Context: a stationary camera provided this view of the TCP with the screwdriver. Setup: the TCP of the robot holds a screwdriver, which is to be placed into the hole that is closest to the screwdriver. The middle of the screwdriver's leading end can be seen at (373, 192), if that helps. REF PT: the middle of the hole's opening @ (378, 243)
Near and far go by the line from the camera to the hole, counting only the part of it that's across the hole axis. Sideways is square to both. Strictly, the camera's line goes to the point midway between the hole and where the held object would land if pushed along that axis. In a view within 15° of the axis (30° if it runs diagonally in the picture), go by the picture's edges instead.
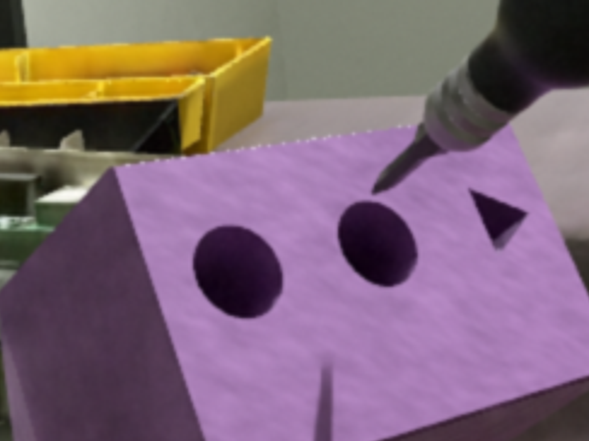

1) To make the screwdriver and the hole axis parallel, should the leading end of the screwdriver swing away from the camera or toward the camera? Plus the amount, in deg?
0°
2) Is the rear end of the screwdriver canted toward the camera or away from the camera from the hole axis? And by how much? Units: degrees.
0°
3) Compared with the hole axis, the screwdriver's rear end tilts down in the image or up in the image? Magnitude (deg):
0°
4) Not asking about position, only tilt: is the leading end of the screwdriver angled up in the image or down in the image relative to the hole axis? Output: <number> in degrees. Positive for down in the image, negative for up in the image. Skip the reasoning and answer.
0
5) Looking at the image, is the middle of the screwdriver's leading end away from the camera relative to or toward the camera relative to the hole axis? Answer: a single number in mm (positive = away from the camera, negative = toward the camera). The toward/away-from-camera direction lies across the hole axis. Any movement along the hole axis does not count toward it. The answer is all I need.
-3.5
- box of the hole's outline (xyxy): [337, 200, 417, 286]
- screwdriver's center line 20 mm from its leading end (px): (473, 102)
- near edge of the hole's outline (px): (351, 267)
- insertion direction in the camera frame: [-0.55, 0.57, 0.60]
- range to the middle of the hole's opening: 18.3 cm
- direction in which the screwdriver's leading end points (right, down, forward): [-0.55, 0.57, 0.61]
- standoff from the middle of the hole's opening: 8.5 mm
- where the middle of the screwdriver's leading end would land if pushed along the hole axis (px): (334, 227)
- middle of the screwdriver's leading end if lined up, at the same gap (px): (417, 209)
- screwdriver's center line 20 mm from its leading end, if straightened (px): (474, 102)
